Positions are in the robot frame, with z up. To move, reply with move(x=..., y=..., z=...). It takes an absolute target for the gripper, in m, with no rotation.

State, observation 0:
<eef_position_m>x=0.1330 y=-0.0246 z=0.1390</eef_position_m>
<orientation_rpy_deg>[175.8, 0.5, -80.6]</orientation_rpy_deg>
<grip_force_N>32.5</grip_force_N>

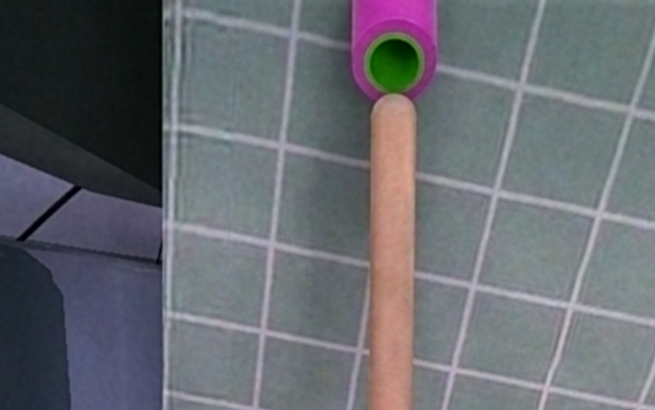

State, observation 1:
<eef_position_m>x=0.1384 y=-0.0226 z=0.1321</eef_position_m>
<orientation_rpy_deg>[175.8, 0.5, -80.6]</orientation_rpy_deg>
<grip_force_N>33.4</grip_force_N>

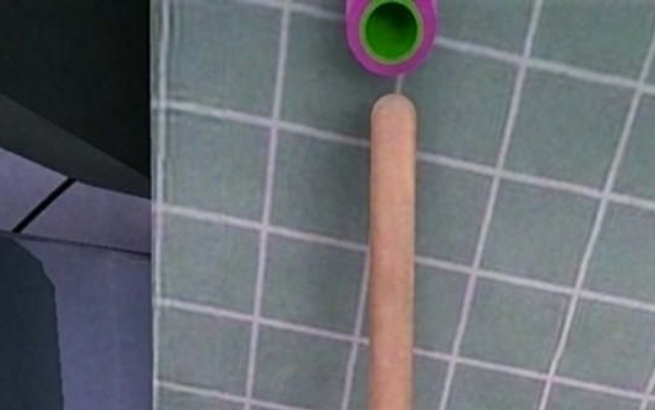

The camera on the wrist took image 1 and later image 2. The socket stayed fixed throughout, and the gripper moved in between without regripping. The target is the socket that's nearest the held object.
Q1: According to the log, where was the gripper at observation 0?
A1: x=0.1330 y=-0.0246 z=0.1390
